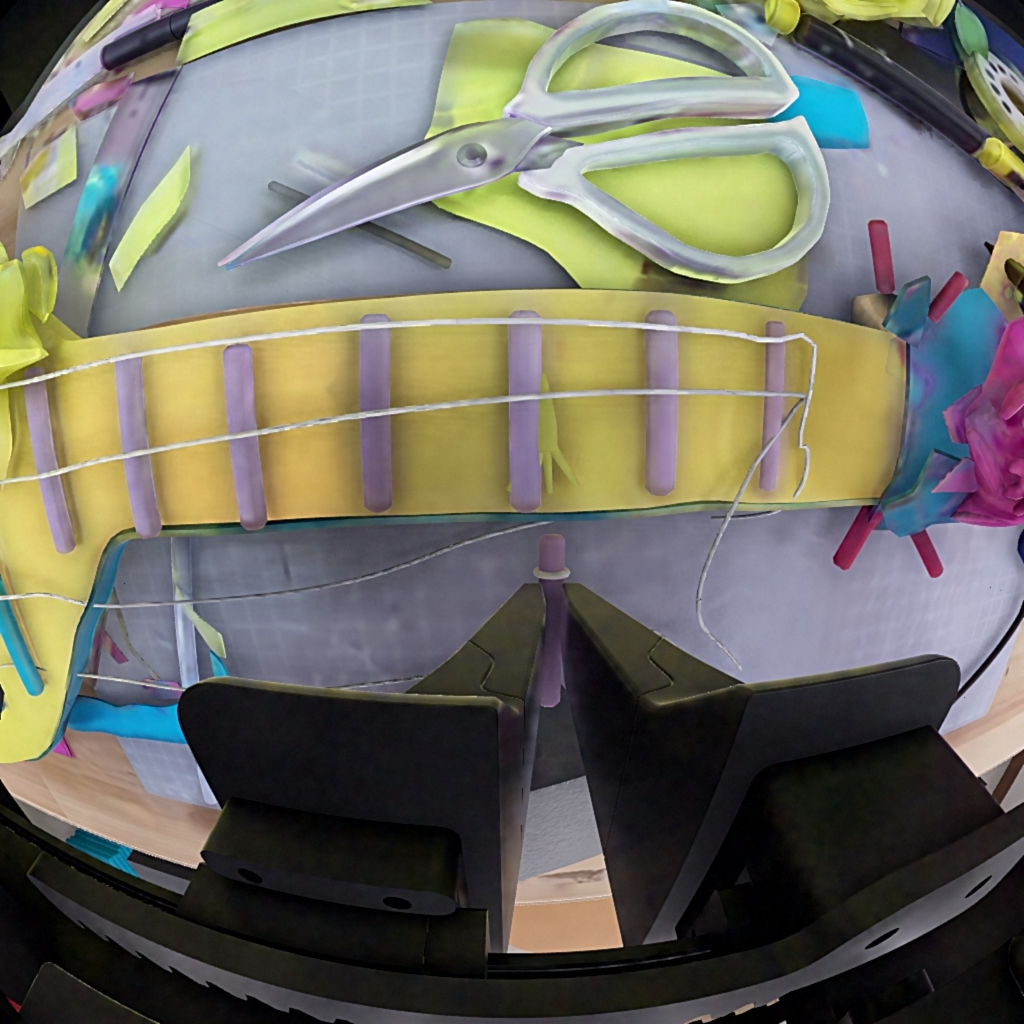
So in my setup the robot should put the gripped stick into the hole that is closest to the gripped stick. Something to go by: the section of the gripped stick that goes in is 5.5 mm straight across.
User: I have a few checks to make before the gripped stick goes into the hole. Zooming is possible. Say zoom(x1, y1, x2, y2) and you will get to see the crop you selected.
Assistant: zoom(450, 580, 700, 830)
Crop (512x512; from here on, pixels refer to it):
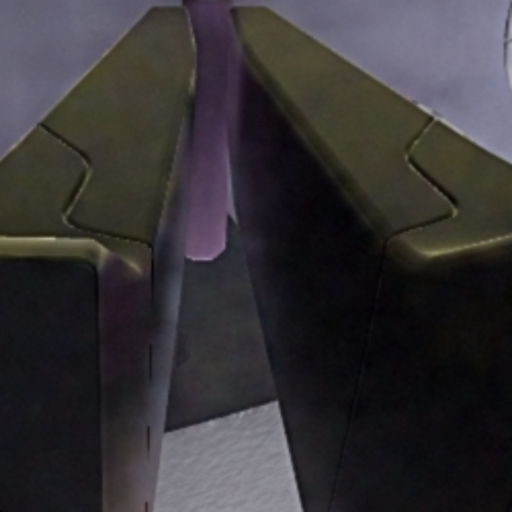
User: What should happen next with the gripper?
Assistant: Tilt the gripped stick's rear end 8° to the near side, pivoting on its leading end. Move the gripped stick 4 mm left and 3 mm to the far side. Then guide it straight in.
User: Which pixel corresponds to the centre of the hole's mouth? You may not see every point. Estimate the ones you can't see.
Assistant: (159, 347)
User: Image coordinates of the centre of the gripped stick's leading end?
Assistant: (200, 251)
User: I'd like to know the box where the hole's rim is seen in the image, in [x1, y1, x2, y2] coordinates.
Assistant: [125, 326, 192, 370]
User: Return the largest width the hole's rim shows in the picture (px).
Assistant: 68 px
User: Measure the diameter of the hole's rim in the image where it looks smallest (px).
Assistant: 44 px
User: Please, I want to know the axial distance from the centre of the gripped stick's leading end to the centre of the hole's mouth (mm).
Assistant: 18 mm
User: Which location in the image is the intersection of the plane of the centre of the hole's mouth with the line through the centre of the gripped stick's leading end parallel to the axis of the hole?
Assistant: (194, 362)
